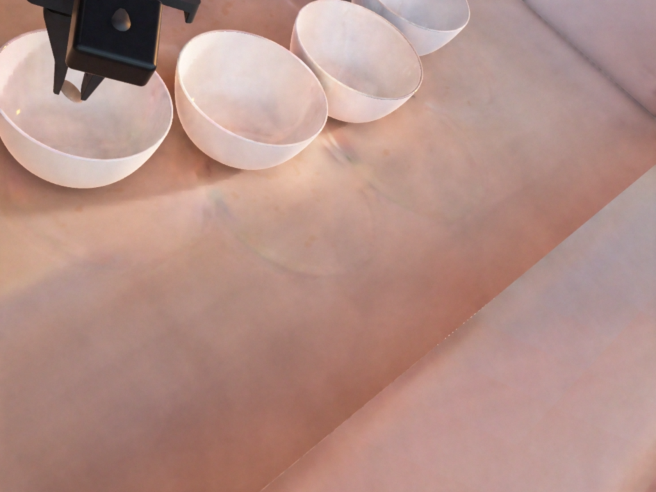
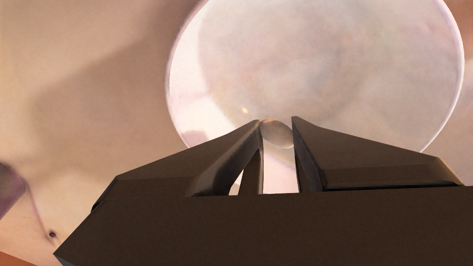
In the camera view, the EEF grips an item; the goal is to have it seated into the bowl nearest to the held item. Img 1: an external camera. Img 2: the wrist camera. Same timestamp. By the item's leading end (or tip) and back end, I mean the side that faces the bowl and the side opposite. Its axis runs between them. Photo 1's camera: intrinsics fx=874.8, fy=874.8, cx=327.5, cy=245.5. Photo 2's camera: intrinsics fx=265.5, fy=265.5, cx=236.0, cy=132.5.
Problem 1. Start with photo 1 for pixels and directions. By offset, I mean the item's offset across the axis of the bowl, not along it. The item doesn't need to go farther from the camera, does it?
Yes, it does.
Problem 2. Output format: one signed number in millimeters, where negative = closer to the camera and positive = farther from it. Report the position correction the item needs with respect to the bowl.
8.3
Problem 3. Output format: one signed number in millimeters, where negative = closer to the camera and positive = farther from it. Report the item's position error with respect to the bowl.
-8.3
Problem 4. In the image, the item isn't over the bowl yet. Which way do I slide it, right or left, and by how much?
Right, 8.7 mm
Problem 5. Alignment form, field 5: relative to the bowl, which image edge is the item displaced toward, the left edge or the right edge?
Left edge
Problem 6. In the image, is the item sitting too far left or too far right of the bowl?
Left
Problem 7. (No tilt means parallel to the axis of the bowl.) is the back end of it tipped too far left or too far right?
right
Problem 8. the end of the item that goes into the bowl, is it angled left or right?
left
